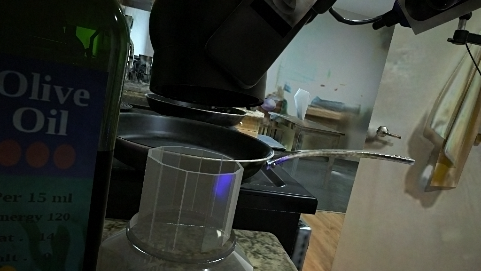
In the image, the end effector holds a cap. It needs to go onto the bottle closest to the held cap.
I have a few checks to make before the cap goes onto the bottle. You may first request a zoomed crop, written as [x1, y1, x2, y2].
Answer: [70, 10, 310, 250]
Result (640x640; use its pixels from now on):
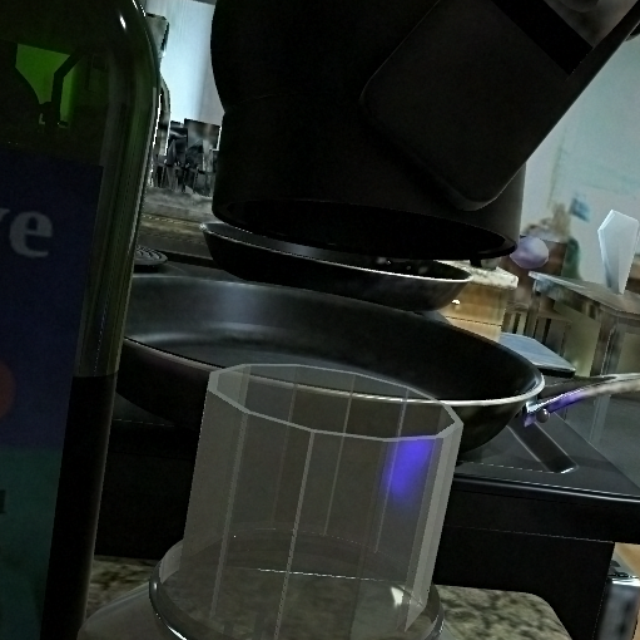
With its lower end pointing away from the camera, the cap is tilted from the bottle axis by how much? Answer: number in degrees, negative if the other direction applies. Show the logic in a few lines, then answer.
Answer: If it were straight, the cap would be seen about 86° from end-on
It's seen about 99° from end-on
Its upper end leans 99 - 86 = 13° away from the camera, so its lower end points toward the camera
Final answer: -13
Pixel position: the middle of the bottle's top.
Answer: (336, 398)
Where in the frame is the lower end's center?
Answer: (367, 234)
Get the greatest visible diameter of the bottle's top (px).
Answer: 257
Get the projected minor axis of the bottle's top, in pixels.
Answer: 66
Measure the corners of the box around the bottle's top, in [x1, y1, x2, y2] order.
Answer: [207, 363, 461, 440]
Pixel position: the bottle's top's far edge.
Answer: (342, 370)
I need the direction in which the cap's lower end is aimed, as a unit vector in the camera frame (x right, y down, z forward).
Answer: [-0.10, 0.99, -0.06]
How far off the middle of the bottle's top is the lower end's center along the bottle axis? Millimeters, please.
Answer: 26.6 mm
